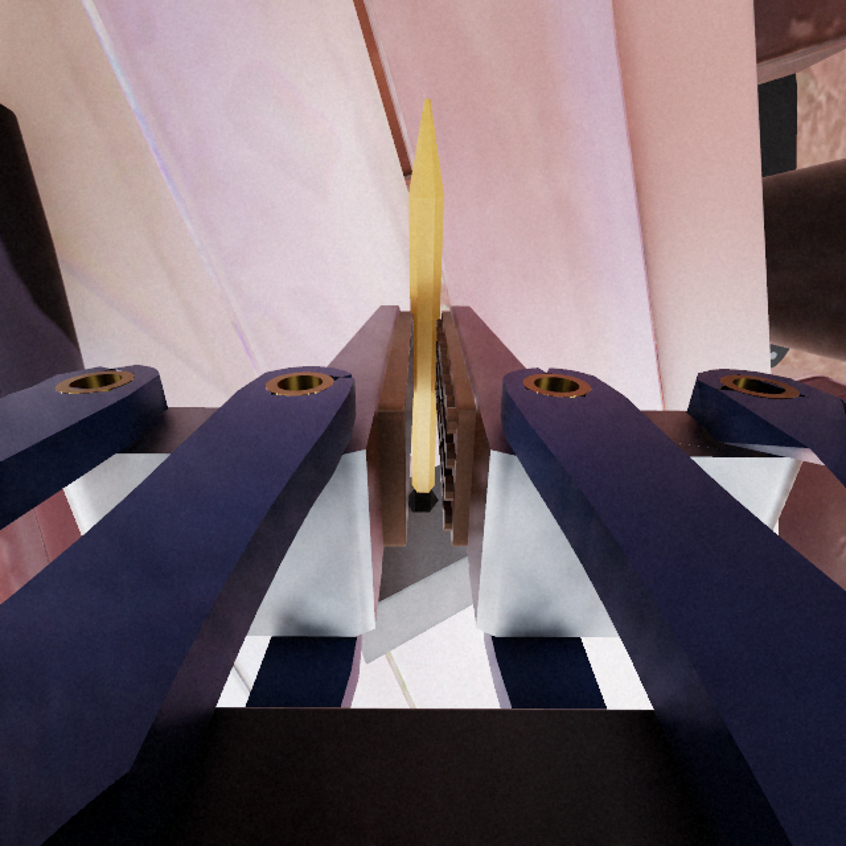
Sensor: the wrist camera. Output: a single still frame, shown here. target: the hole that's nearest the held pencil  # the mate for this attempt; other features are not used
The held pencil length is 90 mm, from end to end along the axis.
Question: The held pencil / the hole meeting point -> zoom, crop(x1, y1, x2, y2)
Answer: crop(350, 380, 510, 540)
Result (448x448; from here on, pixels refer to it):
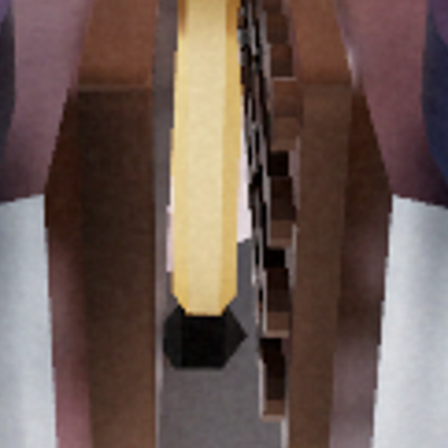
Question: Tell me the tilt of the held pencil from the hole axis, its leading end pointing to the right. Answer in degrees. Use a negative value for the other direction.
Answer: -0.8
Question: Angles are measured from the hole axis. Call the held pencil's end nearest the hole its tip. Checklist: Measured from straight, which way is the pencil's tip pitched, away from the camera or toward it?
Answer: The tip is pitched 7.8° toward the camera.
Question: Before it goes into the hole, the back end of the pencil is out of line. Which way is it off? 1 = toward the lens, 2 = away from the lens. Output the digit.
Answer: 2
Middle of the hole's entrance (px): [200, 335]
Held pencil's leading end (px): [204, 293]
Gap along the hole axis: 7.4 mm
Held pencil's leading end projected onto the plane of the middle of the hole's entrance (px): [204, 334]
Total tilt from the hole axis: 7.8°
